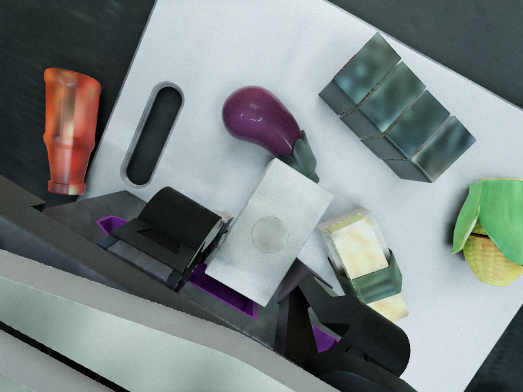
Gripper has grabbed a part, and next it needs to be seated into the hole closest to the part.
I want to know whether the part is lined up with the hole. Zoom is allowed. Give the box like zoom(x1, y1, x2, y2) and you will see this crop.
zoom(120, 120, 360, 360)
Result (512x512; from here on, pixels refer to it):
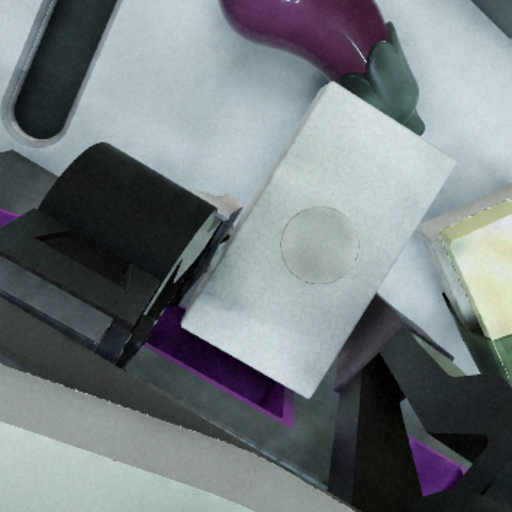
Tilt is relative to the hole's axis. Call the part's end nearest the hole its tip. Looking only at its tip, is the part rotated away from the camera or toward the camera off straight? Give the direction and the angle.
Toward the camera, 6°
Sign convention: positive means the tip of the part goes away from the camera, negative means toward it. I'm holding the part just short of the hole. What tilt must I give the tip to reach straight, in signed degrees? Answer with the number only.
6
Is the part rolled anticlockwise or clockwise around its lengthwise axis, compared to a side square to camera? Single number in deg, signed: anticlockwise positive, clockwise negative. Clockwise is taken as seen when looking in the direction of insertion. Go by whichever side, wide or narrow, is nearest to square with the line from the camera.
11
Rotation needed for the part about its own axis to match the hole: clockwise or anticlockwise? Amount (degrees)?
0°
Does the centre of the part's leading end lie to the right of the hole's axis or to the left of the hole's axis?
Right
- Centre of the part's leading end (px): (246, 347)
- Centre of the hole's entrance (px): (218, 353)
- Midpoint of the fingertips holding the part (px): (291, 264)
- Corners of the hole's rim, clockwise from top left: (163, 296), (285, 367), (283, 419), (137, 337)
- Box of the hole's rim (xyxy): [137, 296, 285, 419]
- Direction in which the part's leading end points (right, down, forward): [-0.53, 0.85, 0.01]
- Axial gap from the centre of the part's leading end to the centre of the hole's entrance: 5.8 mm
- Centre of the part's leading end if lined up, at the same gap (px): (229, 336)
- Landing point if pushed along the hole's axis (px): (235, 364)
